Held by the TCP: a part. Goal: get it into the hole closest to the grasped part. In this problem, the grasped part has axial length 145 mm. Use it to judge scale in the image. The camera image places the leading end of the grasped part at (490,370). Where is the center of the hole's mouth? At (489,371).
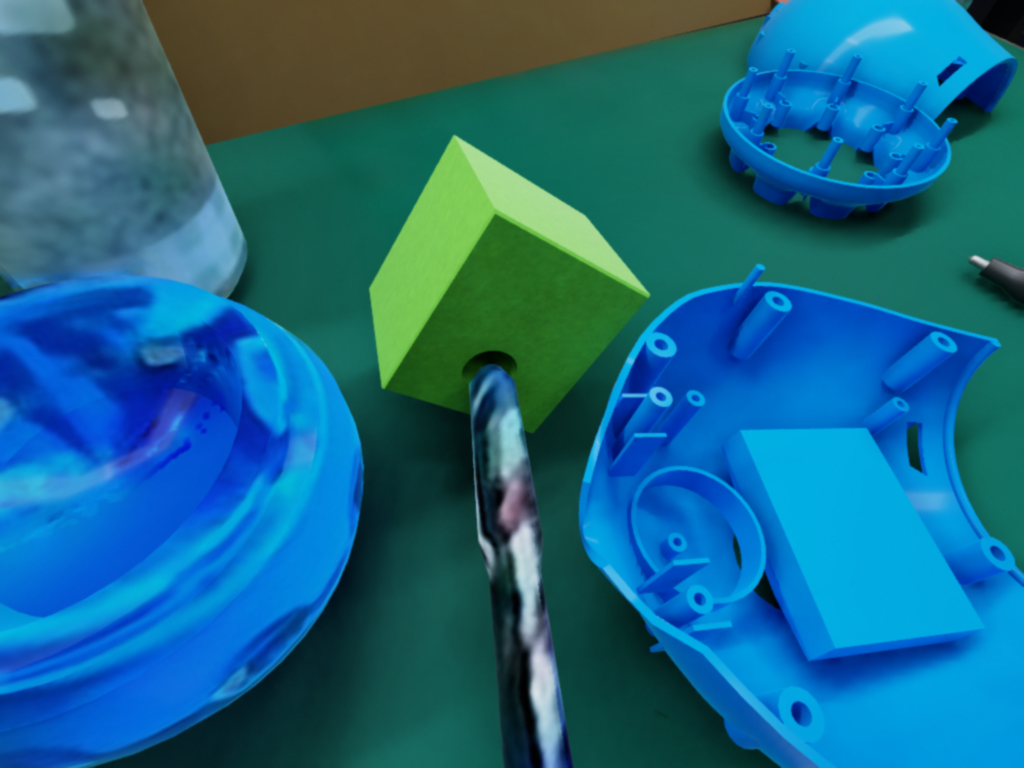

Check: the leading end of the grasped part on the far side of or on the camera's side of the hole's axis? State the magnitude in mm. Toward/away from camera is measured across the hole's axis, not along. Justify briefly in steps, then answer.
Leading end at (490,370), hole at (489,371)
Gap along the axis ≈ 1.9 mm
Pushed straight in, it lands at (489,365)
Its miss has a component of 5.2 px towards the camera
Scale that way ≈ 2.74 px/mm
Offset = 5.2 / 2.74 = 1.9 mm
=> Camera's side, 1.9 mm
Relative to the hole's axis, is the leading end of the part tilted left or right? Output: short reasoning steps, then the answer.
Leading end at (490,370)
50 mm back along its center line: (510,537)
If it were straight, that would be at (546,526)
The difference has a component of 37.5 px left
At about 4.95 px/mm, that's 37.5 / 4.95 = 7.6 mm
Its back end leans asin(7.6 / 50) = 9° that way, so its leading end points right
=> Right
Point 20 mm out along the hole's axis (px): (507,422)
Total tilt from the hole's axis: 9 deg
